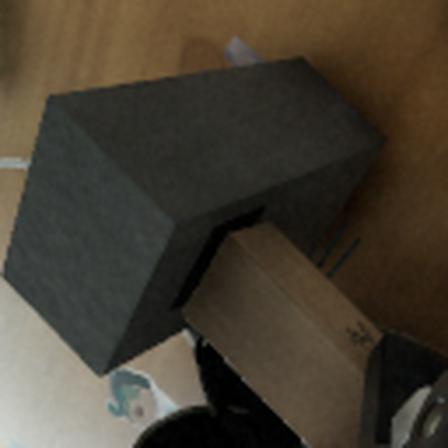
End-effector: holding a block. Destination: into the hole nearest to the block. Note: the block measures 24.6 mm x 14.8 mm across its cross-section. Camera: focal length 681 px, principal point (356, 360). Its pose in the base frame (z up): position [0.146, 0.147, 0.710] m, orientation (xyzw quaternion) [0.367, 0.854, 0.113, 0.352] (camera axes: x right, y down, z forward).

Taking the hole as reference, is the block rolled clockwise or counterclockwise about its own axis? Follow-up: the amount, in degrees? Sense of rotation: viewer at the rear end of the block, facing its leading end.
5 degrees clockwise
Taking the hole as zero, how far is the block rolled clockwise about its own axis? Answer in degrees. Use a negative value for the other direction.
5
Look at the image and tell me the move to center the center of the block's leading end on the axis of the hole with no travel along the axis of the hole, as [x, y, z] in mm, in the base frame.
[0.1, 0.0, -0.2]
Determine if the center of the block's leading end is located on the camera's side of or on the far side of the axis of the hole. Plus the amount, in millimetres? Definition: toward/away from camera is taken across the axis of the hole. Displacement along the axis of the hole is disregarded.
Hard to tell from this view: probably between 8 mm to the camera's side and 2 mm to the far side. A closer look or another angle would help.
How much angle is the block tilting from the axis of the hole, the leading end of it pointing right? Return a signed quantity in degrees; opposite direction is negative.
0
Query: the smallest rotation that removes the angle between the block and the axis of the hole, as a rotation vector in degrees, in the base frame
[-2, 0, -2]
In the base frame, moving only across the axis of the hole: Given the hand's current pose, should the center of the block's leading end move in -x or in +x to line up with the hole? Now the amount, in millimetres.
0 mm
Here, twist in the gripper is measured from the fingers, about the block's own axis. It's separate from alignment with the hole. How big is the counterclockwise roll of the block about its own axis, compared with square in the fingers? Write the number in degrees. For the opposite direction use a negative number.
5
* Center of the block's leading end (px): (224, 267)
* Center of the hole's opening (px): (217, 259)
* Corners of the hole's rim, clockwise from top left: (214, 226), (267, 204), (219, 285), (168, 312)
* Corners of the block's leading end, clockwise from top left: (227, 232), (270, 219), (222, 296), (179, 314)
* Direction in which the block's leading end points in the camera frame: [-0.70, -0.71, 0.11]
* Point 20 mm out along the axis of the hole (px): (281, 323)
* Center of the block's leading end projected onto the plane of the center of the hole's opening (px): (216, 259)
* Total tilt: 3 degrees
